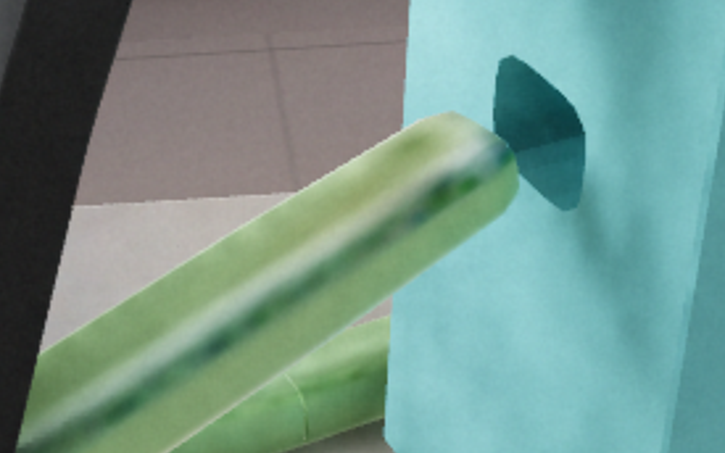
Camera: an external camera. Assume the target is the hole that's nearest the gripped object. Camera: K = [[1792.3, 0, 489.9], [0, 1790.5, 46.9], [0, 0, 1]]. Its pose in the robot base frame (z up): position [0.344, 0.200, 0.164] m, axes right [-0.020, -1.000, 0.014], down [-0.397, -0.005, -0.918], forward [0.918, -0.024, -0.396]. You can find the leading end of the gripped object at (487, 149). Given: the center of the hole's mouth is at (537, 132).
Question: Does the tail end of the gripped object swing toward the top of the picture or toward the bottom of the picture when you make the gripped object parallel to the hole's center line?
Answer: Up

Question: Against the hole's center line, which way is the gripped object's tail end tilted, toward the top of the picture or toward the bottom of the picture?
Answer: Down

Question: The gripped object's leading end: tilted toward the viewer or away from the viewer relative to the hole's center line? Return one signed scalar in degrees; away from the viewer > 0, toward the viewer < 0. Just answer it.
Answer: 2.3

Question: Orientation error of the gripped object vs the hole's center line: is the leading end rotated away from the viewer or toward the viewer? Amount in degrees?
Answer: Away, 2.3°

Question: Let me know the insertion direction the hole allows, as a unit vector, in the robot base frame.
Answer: [0.51, -0.86, 0.00]

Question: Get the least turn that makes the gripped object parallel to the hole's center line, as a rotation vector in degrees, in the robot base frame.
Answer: [11, 6, -10]

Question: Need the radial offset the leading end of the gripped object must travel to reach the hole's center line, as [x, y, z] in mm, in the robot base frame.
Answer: [1.3, 0.7, -0.4]

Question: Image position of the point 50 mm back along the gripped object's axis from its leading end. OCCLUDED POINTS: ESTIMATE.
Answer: (116, 393)

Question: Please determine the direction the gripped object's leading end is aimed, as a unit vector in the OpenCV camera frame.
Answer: [0.73, -0.45, 0.52]

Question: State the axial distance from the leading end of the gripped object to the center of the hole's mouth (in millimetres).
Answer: 7.7 mm

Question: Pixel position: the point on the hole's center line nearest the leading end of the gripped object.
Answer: (480, 147)

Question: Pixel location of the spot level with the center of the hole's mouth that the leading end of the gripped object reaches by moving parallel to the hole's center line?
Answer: (544, 134)
